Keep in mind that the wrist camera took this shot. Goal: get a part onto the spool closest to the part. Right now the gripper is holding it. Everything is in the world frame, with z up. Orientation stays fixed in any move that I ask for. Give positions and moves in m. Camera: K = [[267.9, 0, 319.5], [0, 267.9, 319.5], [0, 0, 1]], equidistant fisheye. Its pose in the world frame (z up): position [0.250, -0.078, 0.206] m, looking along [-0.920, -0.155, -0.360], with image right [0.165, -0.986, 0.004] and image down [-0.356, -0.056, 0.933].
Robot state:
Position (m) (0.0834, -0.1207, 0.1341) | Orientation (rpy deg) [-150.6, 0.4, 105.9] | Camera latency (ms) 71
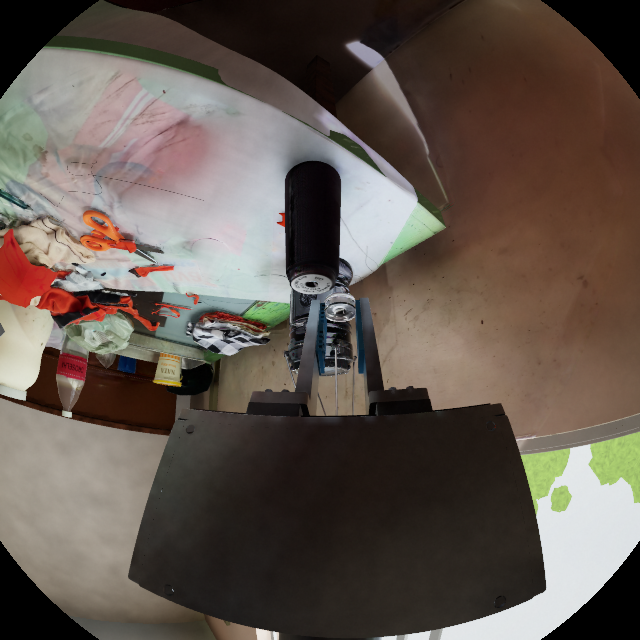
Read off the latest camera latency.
71 ms
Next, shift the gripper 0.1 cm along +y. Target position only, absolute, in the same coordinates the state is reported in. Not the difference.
(0.0834, -0.1197, 0.1341)
